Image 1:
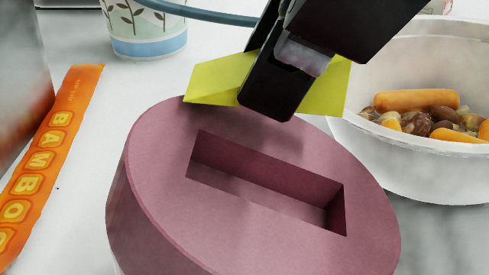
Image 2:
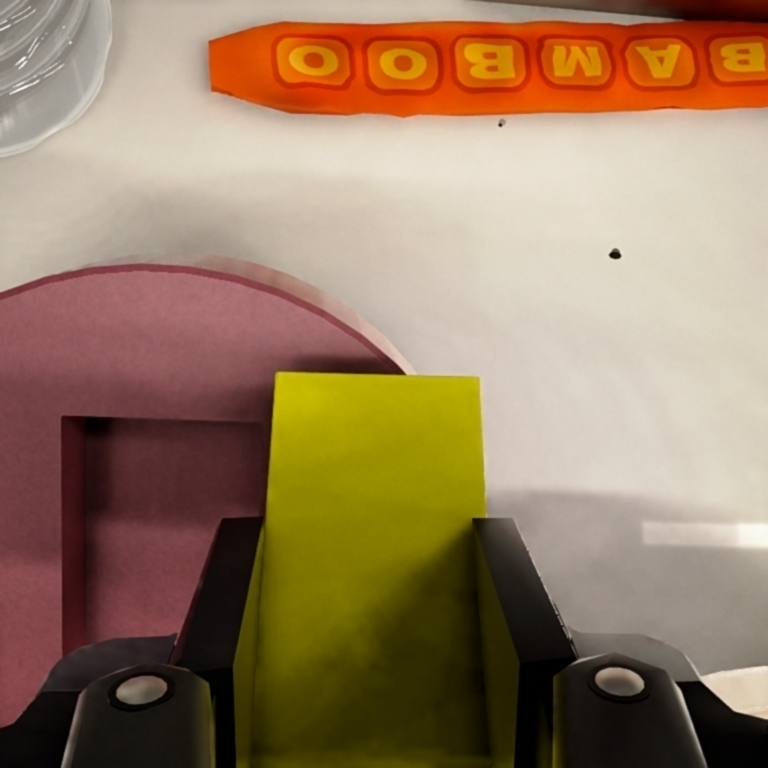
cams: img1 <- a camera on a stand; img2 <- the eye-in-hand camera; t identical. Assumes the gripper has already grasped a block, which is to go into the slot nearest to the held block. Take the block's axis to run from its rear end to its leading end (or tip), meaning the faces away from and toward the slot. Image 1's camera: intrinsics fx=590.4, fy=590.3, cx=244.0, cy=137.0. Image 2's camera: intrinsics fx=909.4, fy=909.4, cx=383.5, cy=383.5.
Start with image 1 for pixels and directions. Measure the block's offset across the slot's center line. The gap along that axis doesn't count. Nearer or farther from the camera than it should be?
farther
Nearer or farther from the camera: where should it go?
nearer
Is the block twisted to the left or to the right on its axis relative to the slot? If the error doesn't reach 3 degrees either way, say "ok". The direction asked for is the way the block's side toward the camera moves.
ok
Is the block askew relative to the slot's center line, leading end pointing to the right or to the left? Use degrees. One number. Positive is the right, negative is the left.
17.3
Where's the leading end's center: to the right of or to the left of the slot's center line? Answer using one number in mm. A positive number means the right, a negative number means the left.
-17.5
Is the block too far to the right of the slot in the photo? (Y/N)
N
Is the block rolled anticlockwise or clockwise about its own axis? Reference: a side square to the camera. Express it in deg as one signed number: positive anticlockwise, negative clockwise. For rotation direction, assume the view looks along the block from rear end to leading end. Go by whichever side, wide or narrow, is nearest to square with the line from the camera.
-1.3
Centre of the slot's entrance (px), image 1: (269, 180)
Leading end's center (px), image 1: (264, 90)
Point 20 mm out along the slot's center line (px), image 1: (291, 140)
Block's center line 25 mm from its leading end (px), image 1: (269, 32)
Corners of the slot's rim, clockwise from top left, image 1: (199, 128), (343, 184), (346, 237), (184, 177)
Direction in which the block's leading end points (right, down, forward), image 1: [-0.06, 0.82, 0.58]
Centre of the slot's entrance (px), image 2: (159, 604)
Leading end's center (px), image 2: (372, 585)
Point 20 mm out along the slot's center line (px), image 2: (134, 667)
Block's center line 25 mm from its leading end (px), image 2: (382, 610)
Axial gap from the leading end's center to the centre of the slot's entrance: 16.9 mm
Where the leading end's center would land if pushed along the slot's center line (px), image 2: (366, 541)
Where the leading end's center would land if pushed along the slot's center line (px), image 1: (249, 122)
